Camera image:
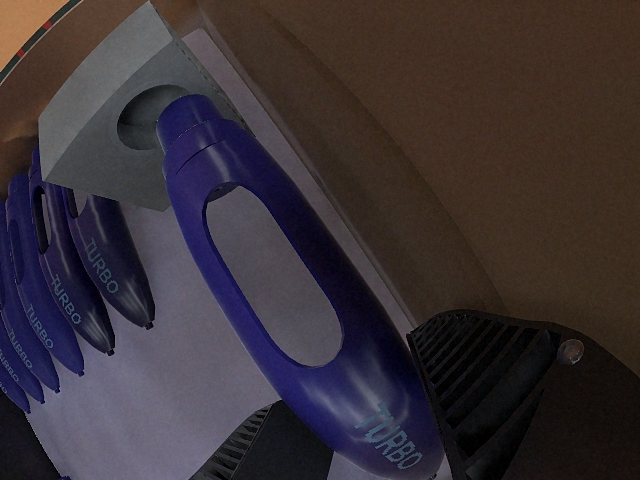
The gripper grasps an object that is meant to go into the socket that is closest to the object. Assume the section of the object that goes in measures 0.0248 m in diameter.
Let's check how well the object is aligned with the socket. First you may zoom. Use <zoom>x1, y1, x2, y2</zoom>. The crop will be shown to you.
<zoom>40, 0, 370, 330</zoom>
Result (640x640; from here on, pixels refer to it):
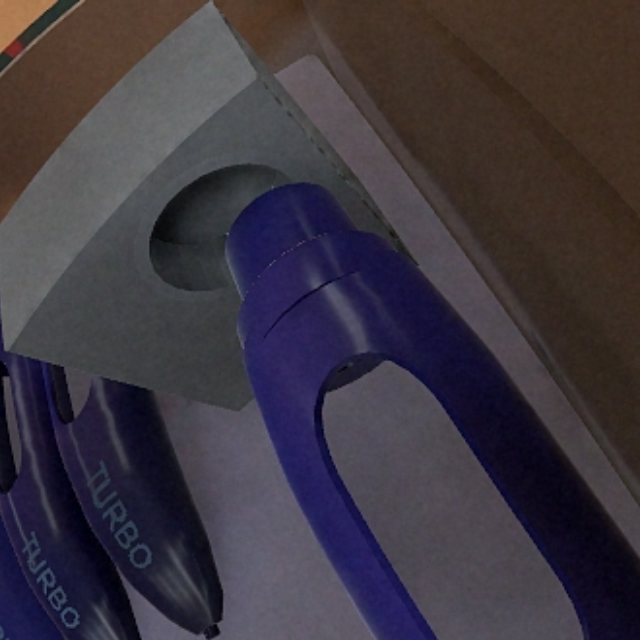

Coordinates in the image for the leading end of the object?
[282, 230]

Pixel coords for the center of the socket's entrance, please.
[226, 232]

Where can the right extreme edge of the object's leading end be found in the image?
[338, 201]

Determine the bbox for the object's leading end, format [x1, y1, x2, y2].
[223, 179, 339, 276]

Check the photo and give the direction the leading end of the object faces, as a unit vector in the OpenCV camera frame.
[-0.56, -0.81, 0.15]

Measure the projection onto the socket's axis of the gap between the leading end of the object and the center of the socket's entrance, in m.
0.0027

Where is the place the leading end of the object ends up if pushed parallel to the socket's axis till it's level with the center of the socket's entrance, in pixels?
[278, 222]

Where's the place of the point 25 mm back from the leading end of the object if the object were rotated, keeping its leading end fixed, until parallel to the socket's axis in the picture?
[333, 323]

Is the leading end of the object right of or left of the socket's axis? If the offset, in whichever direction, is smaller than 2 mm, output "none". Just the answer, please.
Right

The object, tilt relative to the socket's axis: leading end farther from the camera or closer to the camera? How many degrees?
1° farther

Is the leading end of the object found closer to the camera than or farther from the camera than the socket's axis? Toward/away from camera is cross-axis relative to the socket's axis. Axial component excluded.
Farther

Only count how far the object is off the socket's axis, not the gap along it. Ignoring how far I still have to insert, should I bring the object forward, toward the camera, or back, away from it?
I should bring it forward.
